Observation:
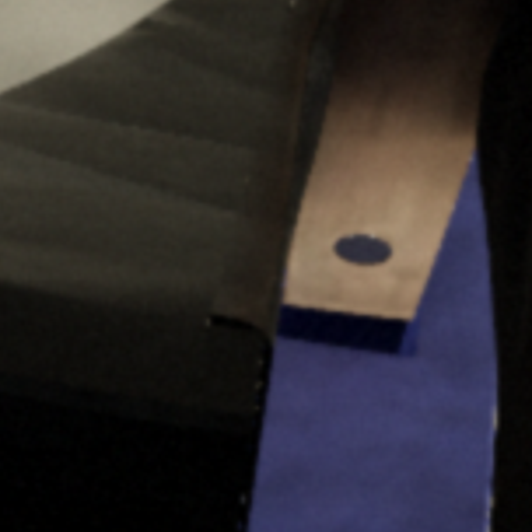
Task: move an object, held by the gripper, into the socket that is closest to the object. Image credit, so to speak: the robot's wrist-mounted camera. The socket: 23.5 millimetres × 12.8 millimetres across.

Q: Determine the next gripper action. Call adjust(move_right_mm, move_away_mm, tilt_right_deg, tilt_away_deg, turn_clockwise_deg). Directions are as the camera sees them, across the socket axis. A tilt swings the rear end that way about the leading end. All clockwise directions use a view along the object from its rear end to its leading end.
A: adjust(-1.6, -2.0, 0, 0, 2)
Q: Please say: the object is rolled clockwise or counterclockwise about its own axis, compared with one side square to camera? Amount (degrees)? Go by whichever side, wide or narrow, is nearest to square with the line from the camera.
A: counterclockwise, 6.8°
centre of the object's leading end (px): [349, 290]
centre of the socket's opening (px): [334, 304]
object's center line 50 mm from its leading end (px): [405, 48]
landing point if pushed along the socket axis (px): [348, 294]
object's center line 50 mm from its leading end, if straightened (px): [403, 46]
